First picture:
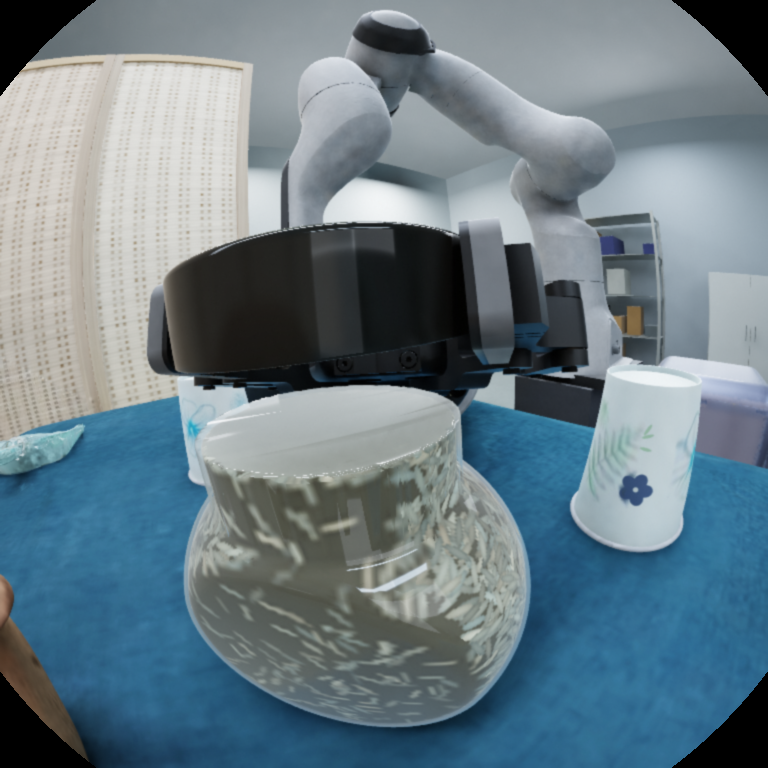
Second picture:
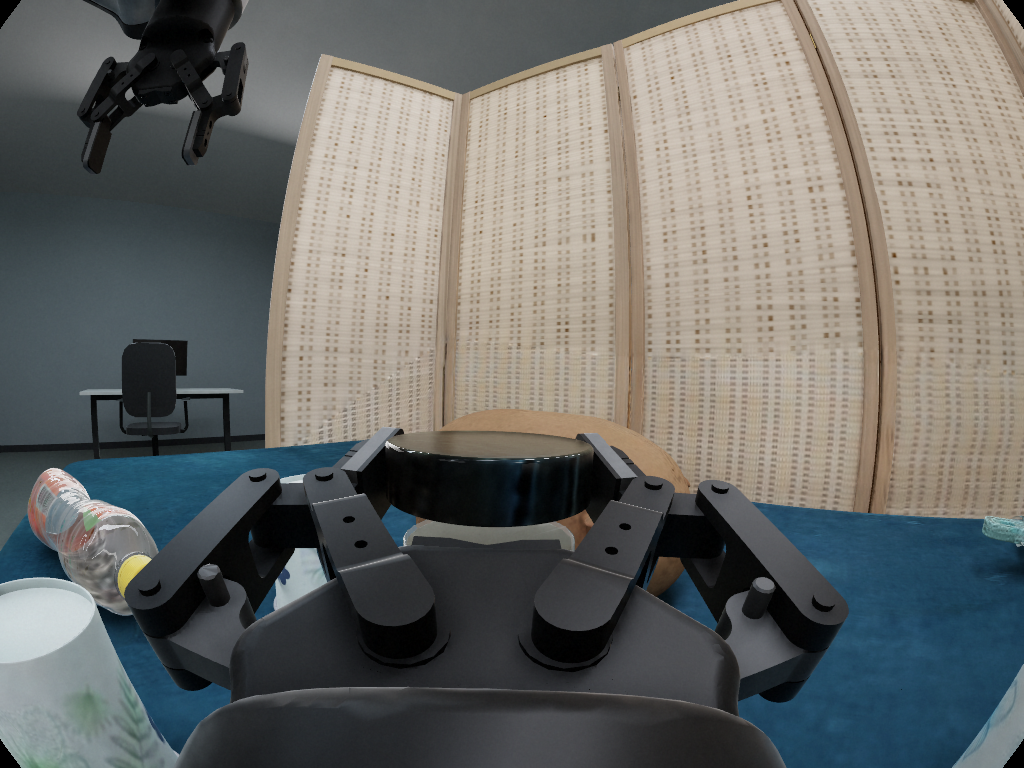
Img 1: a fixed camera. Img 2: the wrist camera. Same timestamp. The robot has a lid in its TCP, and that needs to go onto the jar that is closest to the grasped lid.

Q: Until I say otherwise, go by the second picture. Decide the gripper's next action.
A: Shift the lid 4.2 mm away from the viewer. Then push it straight on.
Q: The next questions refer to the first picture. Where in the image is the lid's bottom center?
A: (324, 339)
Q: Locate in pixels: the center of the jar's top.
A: (324, 413)
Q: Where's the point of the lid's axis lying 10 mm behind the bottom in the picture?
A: (319, 294)
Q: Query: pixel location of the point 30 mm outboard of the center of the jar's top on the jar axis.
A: (310, 273)
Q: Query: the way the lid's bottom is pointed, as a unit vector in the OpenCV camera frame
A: [0.10, 0.97, 0.23]
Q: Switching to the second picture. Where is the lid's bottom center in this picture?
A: (488, 494)
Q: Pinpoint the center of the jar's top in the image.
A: (488, 535)
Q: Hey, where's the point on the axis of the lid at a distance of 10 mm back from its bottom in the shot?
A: (489, 464)
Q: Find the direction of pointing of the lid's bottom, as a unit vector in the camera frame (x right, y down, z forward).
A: [-0.03, 1.00, 0.00]
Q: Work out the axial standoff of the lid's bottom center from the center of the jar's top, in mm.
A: 15.6
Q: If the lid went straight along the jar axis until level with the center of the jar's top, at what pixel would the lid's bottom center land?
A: (488, 540)
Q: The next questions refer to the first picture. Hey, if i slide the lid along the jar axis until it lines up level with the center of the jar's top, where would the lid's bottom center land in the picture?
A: (332, 407)
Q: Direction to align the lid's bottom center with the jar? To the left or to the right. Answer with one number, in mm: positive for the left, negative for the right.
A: 1.8
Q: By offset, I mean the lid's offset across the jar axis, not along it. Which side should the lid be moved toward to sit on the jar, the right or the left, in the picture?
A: left
